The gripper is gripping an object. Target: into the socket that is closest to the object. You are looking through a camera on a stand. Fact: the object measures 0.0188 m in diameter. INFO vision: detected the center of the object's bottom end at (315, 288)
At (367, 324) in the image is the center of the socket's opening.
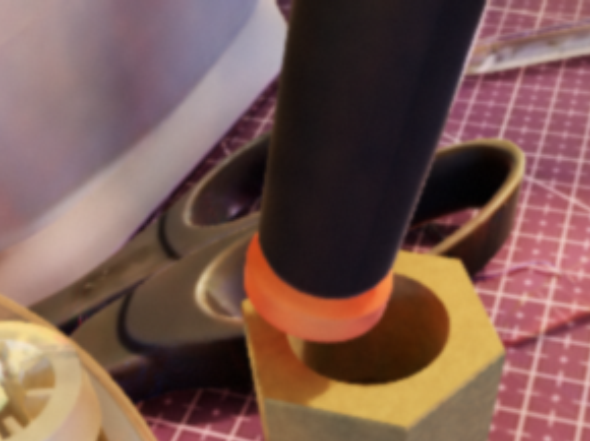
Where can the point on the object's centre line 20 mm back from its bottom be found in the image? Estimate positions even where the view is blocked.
(349, 154)

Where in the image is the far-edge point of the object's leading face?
(315, 238)

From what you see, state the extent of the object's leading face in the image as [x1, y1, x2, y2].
[243, 237, 385, 343]

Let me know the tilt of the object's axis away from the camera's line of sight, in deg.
47

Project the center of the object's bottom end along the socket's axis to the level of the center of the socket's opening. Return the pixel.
(318, 325)

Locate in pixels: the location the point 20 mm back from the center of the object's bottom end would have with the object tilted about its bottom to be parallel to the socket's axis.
(305, 145)

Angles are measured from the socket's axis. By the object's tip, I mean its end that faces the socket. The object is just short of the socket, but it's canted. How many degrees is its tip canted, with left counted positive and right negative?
+14°

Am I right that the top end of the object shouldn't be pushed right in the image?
Yes

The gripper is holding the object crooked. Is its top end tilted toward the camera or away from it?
toward

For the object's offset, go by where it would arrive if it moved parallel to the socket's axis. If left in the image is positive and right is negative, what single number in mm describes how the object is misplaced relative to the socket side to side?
+6.8 mm

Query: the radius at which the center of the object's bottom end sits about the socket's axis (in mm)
6.8
